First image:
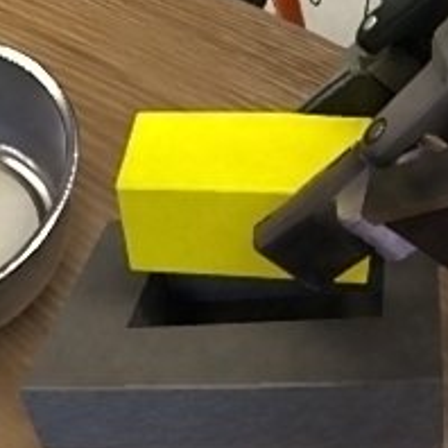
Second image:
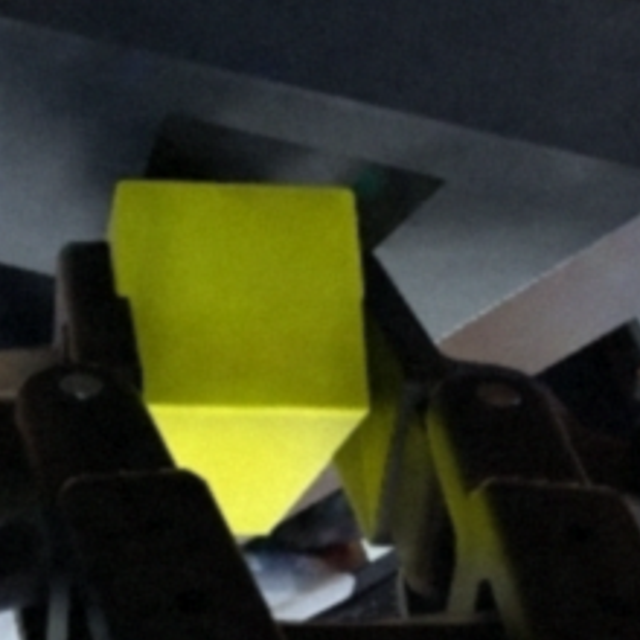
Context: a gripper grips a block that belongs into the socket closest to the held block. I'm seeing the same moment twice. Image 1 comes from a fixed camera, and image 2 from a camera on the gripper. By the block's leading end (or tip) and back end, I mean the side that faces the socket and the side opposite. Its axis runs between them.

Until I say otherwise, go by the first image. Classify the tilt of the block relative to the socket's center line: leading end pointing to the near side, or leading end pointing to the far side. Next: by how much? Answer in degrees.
14° to the far side

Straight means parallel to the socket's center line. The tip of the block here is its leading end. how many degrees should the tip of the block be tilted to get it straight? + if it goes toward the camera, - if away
+14°

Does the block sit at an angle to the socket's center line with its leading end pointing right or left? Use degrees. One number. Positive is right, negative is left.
-7

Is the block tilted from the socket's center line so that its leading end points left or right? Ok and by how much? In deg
7° left

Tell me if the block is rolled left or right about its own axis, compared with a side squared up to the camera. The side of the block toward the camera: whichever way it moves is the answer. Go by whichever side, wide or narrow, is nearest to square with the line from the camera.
left

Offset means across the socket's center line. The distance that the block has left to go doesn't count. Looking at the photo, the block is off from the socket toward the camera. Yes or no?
No
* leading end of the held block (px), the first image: (253, 237)
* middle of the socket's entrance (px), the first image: (260, 281)
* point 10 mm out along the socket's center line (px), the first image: (253, 249)
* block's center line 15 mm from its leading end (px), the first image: (251, 193)
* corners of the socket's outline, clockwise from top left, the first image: (157, 253), (384, 236), (382, 316), (126, 328)
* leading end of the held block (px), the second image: (199, 281)
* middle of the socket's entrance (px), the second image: (253, 224)
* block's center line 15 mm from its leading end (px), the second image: (203, 381)
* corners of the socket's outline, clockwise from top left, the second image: (165, 112), (448, 179), (316, 304), (113, 256)
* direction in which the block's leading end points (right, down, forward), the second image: [0.00, -0.90, 0.43]
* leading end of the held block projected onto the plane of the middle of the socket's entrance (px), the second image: (212, 216)
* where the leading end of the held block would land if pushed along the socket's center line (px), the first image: (259, 269)

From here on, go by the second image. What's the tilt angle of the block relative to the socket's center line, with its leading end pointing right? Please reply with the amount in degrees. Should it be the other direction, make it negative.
-13

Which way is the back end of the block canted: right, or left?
It's canted right.
